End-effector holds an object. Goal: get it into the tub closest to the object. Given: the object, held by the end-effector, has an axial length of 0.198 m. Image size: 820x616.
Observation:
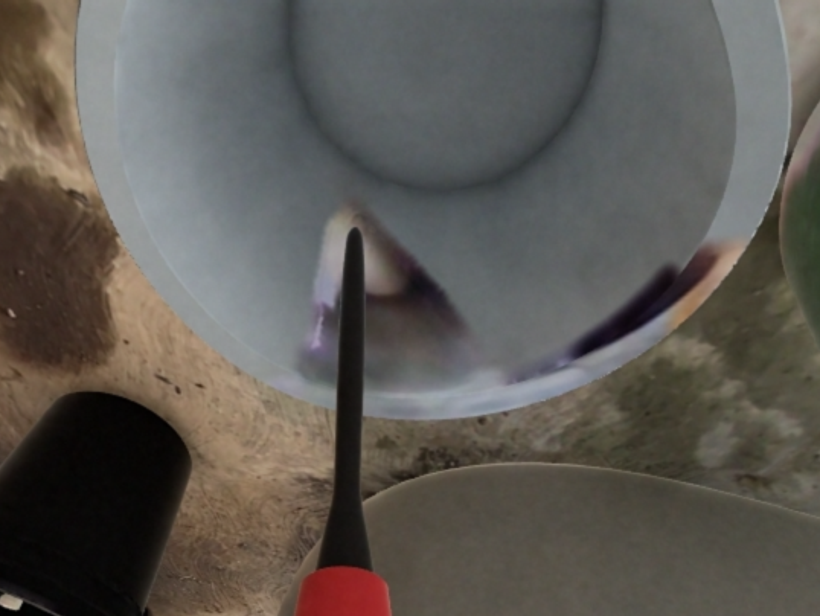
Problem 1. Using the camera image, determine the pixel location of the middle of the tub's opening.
(399, 186)
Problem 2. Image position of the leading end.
(355, 231)
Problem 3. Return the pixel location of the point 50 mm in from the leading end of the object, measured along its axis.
(351, 337)
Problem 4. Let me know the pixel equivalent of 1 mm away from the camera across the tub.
2.7
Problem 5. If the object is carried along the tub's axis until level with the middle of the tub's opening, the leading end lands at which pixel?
(363, 206)
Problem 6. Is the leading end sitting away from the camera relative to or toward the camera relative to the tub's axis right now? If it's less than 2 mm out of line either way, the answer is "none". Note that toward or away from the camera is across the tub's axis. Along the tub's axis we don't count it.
away
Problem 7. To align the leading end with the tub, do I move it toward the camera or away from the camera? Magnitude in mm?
toward, 11.8 mm
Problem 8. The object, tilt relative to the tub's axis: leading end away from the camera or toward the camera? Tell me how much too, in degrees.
toward, 4 degrees
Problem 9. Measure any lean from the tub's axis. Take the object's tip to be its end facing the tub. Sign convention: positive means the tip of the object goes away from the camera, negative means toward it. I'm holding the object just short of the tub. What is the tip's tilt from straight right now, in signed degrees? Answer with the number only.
-4
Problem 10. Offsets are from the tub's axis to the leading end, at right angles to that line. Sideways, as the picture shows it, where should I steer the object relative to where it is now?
Further right
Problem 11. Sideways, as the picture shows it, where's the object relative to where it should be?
Too far left
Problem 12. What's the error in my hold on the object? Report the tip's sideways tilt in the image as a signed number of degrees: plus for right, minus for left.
-11°
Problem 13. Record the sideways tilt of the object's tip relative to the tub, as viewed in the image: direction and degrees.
Left, 11°
